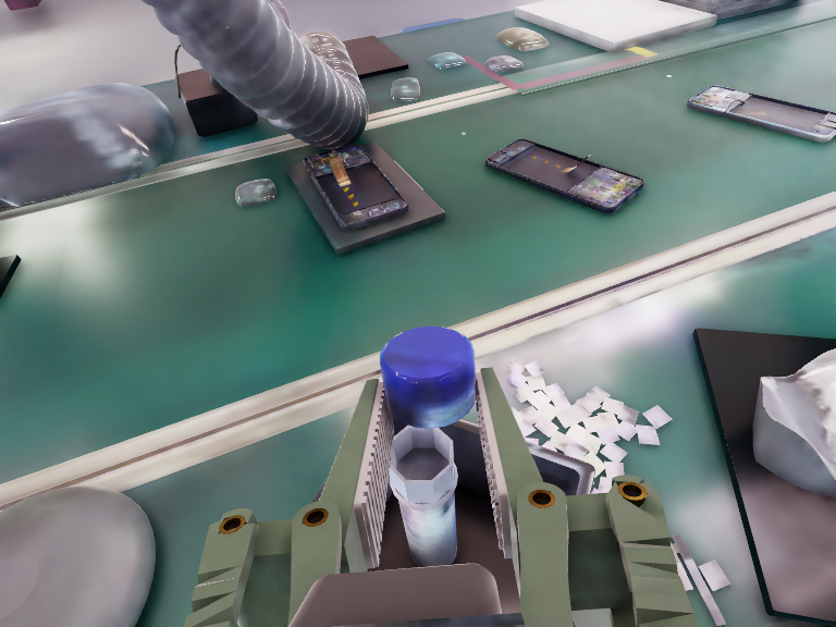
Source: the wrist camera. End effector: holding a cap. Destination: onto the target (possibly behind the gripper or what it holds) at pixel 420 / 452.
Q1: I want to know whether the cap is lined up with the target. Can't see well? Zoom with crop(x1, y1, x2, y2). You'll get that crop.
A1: crop(340, 320, 560, 540)
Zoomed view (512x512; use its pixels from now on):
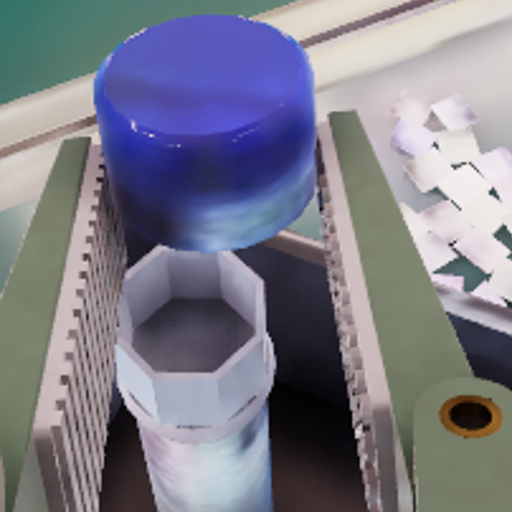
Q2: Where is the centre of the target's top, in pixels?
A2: [187, 308]
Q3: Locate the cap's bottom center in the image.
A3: [212, 175]
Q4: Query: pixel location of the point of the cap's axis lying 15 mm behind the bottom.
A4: [205, 104]
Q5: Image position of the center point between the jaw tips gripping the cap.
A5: [216, 194]
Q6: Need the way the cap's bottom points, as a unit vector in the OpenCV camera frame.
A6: [0.09, 0.84, 0.54]
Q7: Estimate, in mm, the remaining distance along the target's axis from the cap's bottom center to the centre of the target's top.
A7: 29.4 mm
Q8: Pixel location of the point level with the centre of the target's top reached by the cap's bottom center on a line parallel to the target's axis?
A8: [221, 270]
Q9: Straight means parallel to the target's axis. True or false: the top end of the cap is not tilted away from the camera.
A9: False
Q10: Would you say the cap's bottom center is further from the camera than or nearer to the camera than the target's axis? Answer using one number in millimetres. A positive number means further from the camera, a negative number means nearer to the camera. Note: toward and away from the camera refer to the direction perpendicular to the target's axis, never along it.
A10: 6.8
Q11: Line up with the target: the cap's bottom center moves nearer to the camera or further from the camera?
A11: nearer
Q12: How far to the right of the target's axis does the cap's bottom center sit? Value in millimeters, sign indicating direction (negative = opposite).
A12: 6.8
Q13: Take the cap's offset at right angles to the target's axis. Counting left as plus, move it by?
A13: 6.8 mm
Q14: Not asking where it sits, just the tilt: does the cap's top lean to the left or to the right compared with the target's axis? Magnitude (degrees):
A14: left, 0.2 deg
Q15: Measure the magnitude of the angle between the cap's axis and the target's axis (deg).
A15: 11.9 deg
